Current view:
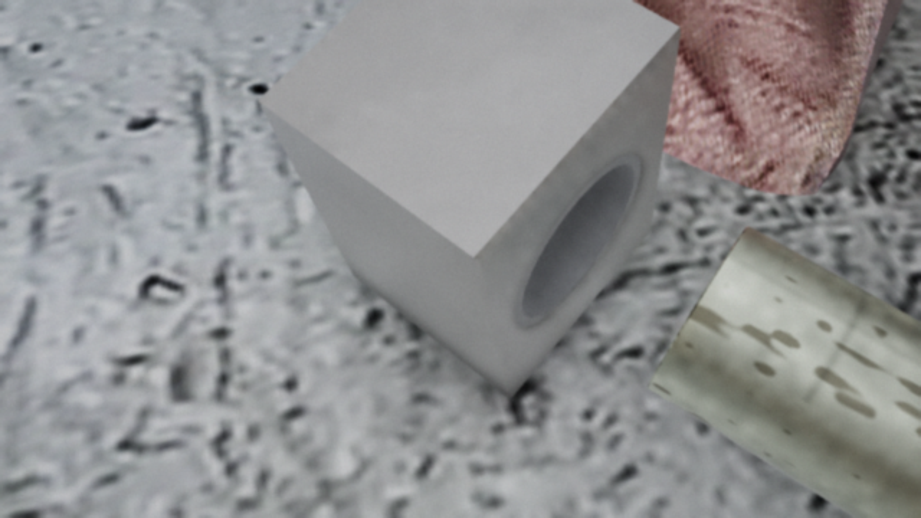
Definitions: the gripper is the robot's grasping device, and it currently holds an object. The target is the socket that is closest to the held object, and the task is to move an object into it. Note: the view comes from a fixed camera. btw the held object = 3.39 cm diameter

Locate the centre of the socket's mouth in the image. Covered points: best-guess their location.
(579, 242)
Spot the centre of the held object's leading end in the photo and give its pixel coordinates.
(696, 307)
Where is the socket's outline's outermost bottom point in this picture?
(527, 317)
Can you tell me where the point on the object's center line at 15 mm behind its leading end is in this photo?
(772, 352)
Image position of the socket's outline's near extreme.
(556, 228)
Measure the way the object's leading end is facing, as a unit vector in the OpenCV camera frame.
[-0.82, -0.51, 0.26]
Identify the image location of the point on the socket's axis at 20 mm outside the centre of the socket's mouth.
(666, 302)
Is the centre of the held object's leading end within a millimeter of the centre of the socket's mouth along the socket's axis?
no
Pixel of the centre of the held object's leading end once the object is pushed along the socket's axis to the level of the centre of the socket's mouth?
(583, 230)
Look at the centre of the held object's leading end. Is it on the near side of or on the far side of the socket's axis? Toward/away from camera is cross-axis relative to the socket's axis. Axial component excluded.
near side
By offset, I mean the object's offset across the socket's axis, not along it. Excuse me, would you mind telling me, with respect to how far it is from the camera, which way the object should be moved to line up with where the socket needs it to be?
Farther from the camera
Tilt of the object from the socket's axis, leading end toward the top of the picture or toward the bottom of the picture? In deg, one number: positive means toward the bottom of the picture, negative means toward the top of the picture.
3
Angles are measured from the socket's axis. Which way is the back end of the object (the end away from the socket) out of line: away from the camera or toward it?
Away from the camera
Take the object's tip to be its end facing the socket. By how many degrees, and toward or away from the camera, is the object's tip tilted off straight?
6 degrees, toward the camera.
